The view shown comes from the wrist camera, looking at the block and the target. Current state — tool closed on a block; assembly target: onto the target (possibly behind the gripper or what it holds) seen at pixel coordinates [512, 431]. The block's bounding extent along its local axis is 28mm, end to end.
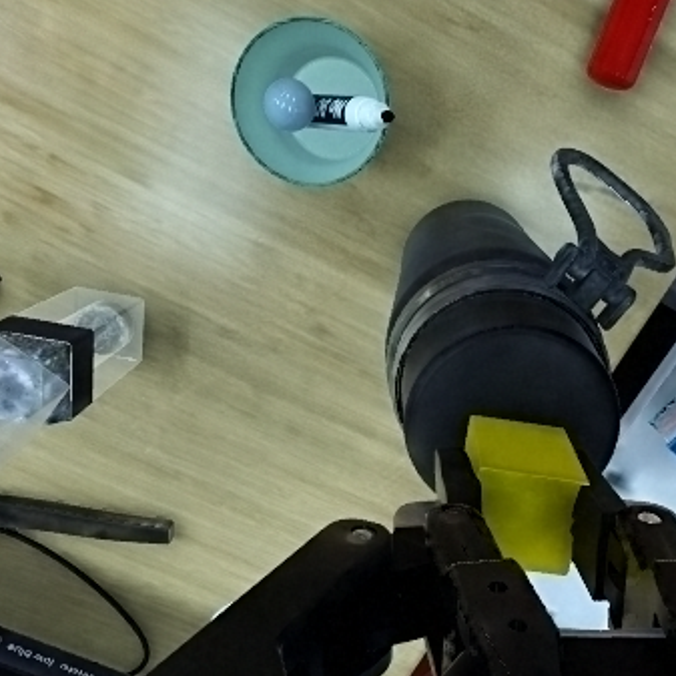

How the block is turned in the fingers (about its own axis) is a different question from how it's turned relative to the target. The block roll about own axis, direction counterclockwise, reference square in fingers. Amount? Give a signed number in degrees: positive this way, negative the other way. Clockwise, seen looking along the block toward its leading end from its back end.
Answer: -6
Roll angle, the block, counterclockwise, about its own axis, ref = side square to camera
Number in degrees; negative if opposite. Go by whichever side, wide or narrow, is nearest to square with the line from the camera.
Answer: -22
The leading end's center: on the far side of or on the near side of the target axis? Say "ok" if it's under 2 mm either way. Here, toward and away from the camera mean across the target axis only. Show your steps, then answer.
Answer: Leading end at x=509, y=462, target at x=512, y=431
Gap along the axis ≈ 9.9 mm
Pushed straight on, it lands at x=504, y=446
Its miss has a component of 12.6 px to the far side
Scale that way ≈ 3.05 px/mm
Offset = 12.6 / 3.05 = 4.1 mm
Answer: Far side
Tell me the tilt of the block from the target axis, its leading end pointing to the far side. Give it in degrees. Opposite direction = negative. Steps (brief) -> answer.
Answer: If it were straight, the block would be seen about 31° from end-on
It's seen about 31° from end-on
Its back end leans 31 - 31 = 0°
Answer: 0
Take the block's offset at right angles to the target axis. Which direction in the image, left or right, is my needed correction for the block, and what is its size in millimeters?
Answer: Right, 3.4 mm
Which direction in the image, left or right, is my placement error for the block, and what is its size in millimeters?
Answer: Left, 3.4 mm
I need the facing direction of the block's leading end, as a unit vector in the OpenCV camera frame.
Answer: [0.02, -0.34, 0.94]
